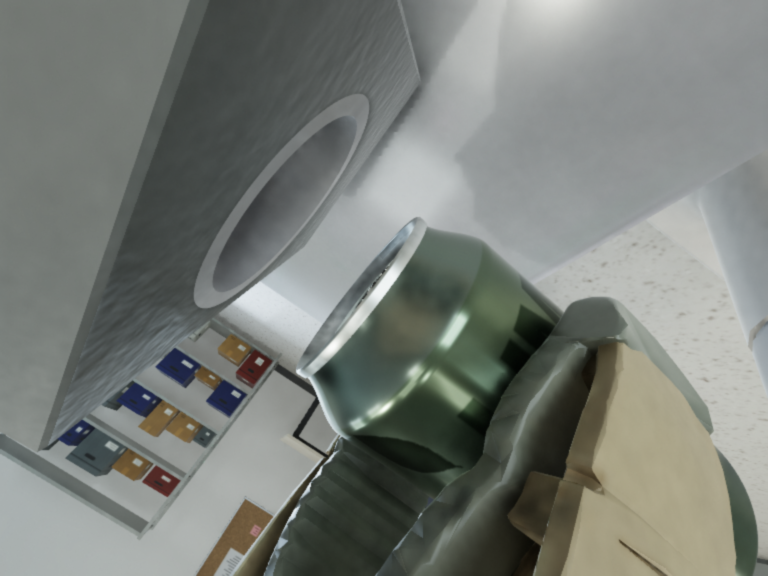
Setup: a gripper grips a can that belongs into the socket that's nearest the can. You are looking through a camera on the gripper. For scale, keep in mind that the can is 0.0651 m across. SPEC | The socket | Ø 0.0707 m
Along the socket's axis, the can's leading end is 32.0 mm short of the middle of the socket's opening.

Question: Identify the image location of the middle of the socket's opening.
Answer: (291, 209)
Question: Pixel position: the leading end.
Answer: (356, 290)
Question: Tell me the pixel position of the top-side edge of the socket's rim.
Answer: (356, 129)
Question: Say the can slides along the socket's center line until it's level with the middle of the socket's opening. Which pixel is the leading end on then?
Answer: (260, 215)
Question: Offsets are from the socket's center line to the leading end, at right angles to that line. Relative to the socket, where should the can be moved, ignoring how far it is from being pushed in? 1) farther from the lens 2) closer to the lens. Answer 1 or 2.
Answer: 1
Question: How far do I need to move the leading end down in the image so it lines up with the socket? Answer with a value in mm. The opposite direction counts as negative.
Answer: -7.1
